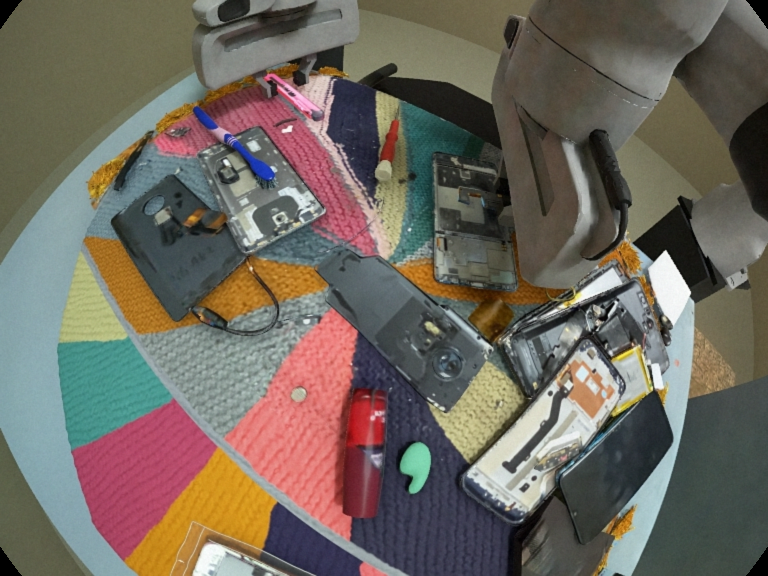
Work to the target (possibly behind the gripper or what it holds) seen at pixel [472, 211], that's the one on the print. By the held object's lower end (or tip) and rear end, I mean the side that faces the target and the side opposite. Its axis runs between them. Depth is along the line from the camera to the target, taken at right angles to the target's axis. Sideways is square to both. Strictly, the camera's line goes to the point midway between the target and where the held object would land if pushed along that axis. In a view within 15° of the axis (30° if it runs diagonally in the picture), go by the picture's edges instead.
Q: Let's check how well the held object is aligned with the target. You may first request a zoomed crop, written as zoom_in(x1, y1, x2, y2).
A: zoom_in(340, 120, 570, 350)
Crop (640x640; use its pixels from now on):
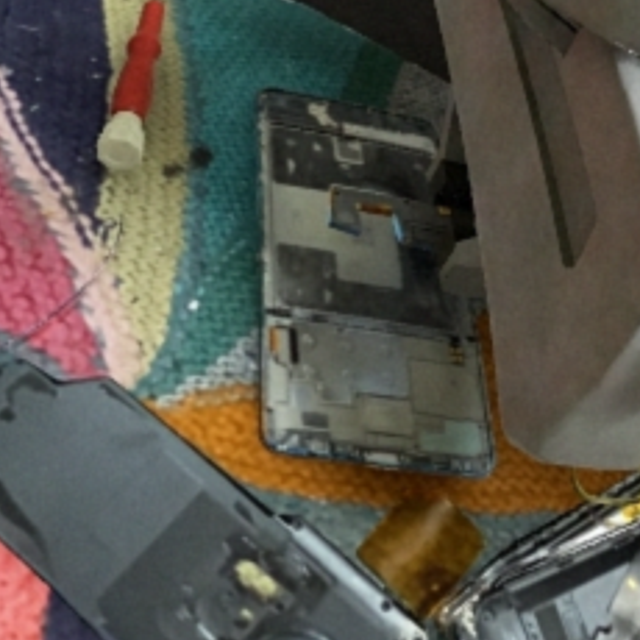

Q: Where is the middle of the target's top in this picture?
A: (369, 254)

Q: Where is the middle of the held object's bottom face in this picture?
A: (424, 227)

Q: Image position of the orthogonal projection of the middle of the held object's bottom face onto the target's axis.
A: (387, 221)

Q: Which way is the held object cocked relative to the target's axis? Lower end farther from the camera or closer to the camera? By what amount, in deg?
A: Farther, 3°

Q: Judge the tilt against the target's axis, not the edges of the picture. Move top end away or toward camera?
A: away
